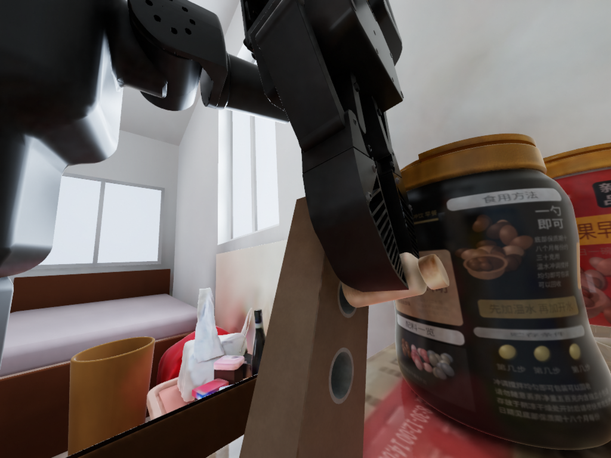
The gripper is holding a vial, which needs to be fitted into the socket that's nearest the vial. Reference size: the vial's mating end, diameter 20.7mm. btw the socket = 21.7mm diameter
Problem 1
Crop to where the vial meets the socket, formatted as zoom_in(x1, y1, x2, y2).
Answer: zoom_in(280, 220, 470, 410)
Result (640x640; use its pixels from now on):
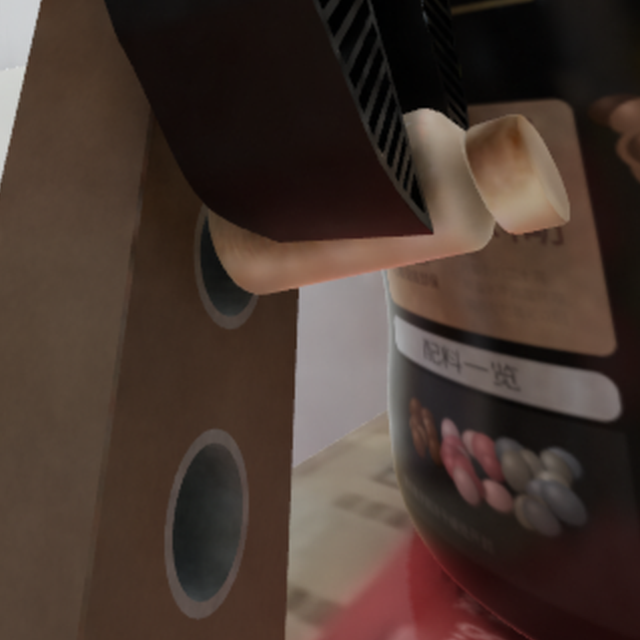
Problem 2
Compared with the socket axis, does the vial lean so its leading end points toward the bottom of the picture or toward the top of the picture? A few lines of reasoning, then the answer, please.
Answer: Leading end at (239, 234)
30 mm back along its center line: (407, 190)
If it were straight, that would be at (422, 241)
The difference has a component of 50.5 px toward the top of the picture
At about 7.01 px/mm, that's 50.5 / 7.01 = 7.2 mm
Its rear end leans asin(7.2 / 30) = 14° that way, so its leading end points toward the bottom of the picture
Final answer: Down
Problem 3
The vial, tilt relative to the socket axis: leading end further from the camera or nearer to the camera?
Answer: Further
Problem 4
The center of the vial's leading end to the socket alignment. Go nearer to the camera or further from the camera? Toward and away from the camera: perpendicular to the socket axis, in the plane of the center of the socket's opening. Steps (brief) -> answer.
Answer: Leading end at (239, 234), socket at (231, 253)
Gap along the axis ≈ 5.6 mm
Pushed straight in, it lands at (211, 233)
Its miss has a component of 19.6 px nearer to the camera
Scale that way ≈ 2.81 px/mm
Offset = 19.6 / 2.81 = 7.0 mm
Final answer: Further
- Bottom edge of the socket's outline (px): (232, 316)
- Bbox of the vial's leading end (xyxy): [203, 176, 272, 295]
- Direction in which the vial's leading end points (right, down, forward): [-0.70, 0.39, 0.59]
